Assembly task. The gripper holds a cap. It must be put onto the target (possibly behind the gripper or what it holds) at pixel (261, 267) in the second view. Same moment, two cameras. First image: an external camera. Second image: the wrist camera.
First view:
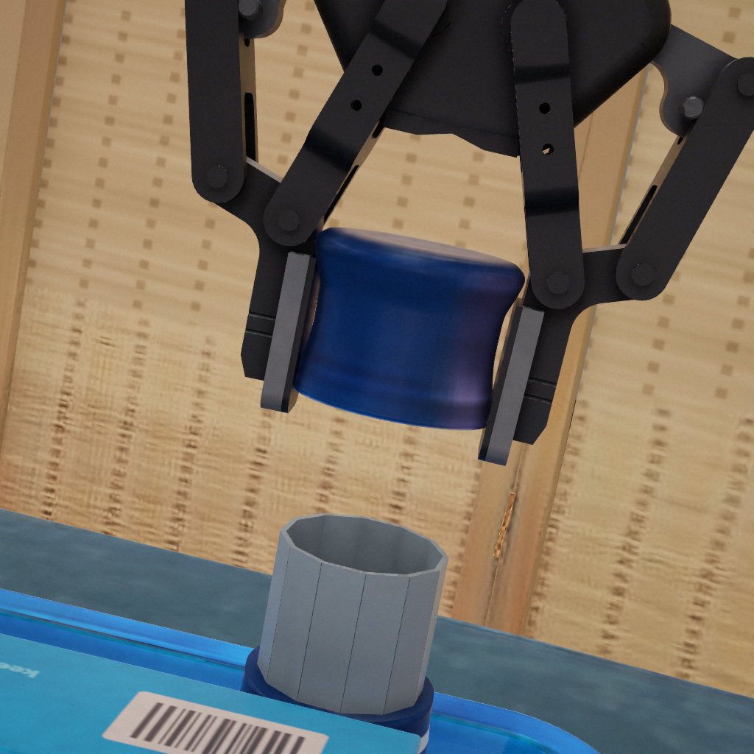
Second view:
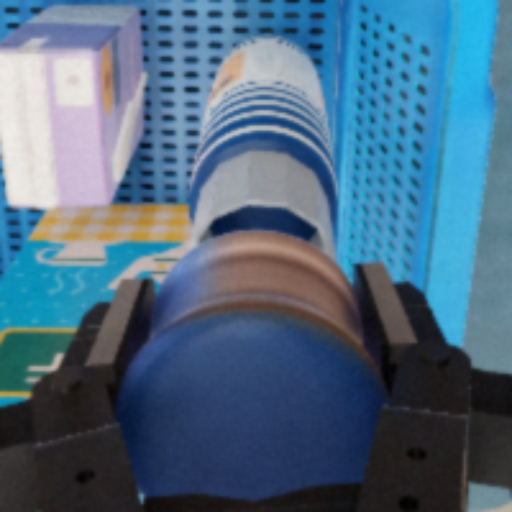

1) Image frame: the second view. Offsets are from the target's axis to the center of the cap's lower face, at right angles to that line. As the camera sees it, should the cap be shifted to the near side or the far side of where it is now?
the far side
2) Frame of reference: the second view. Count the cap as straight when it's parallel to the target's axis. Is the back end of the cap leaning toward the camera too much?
Yes
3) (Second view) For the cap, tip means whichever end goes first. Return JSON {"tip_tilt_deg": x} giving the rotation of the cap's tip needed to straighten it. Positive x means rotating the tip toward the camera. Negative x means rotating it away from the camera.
{"tip_tilt_deg": 5}
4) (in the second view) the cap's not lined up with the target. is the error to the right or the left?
to the left
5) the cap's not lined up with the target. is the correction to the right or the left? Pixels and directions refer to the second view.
to the right
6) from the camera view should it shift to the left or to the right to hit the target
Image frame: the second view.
to the right
